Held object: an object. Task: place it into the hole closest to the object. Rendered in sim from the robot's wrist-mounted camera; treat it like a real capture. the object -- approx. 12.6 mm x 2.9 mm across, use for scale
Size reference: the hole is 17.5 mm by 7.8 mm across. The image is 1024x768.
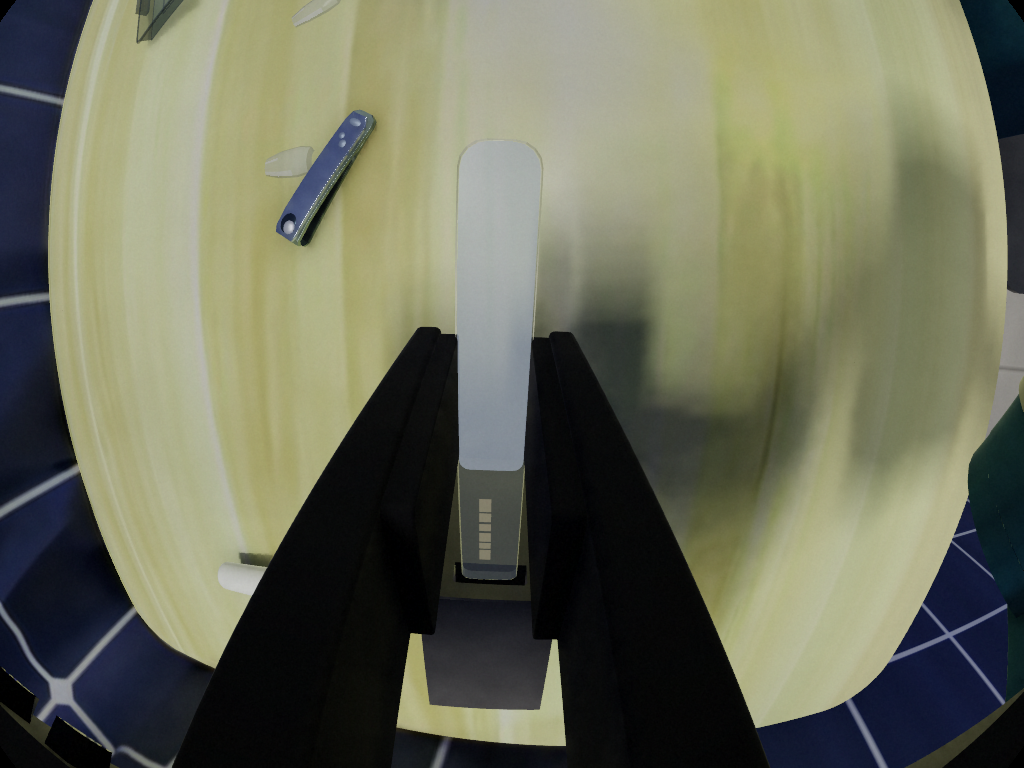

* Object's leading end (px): [489, 575]
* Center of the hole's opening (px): [490, 573]
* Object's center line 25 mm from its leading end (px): [490, 495]
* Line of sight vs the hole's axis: 51 degrees
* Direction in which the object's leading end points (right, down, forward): [-0.04, 0.91, 0.42]
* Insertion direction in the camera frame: [-0.05, 0.97, 0.24]

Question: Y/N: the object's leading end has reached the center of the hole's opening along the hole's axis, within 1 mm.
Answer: Yes
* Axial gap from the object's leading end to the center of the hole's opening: 1 mm
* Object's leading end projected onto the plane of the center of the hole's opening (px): [489, 578]
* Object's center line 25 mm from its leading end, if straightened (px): [492, 482]

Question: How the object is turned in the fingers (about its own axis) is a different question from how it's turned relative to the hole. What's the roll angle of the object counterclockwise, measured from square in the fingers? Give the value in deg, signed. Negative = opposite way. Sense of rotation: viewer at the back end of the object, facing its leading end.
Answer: 0

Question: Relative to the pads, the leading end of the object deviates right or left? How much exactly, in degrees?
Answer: 0 degrees

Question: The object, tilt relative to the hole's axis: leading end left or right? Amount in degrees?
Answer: Right, 1 degree

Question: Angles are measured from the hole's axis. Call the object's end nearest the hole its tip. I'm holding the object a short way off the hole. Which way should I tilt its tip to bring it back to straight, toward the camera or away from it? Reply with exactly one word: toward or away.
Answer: toward

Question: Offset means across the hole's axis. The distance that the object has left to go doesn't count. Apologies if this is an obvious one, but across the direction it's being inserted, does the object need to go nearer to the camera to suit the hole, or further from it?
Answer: further

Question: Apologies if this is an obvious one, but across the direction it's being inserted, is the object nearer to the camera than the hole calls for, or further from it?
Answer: nearer

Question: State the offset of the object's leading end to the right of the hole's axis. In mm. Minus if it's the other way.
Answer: 0
